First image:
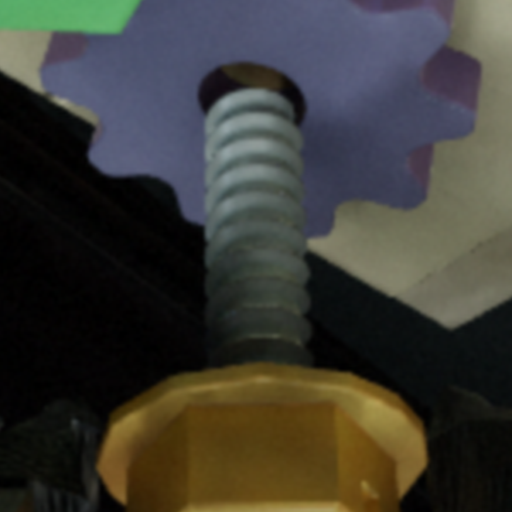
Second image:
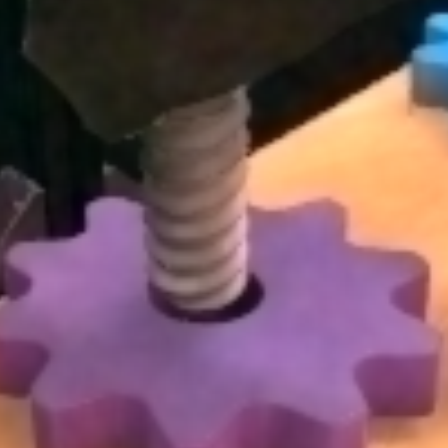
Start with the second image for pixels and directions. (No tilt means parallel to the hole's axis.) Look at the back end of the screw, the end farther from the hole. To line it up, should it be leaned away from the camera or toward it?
Away
